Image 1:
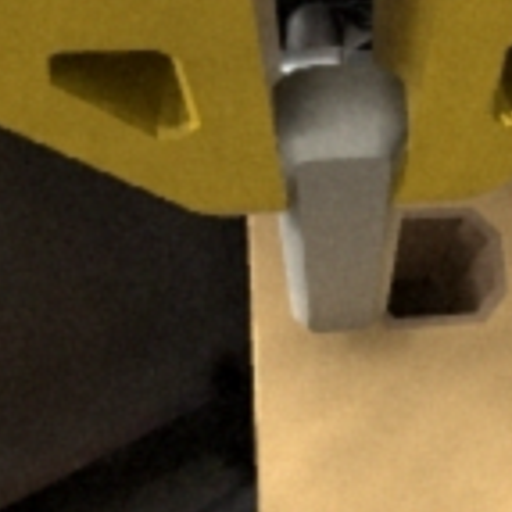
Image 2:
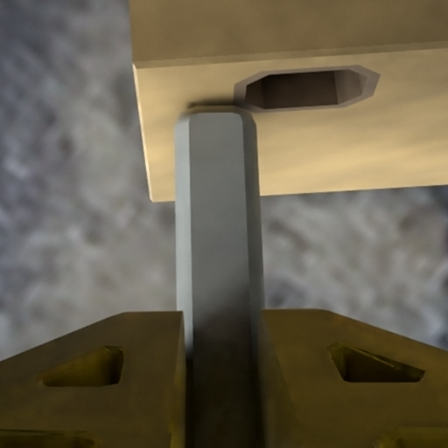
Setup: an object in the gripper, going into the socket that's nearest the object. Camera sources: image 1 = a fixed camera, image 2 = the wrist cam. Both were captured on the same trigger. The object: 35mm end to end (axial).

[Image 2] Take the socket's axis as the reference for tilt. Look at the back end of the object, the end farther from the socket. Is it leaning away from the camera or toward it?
Toward it
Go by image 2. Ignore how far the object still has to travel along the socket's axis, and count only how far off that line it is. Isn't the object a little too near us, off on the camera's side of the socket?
No
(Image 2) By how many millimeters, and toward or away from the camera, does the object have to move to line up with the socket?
2.1 mm toward the camera.
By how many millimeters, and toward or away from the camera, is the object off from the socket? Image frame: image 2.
2.1 mm away from the camera.
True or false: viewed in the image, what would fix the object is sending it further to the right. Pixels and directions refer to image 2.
True
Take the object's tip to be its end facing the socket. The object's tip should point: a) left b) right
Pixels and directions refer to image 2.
a
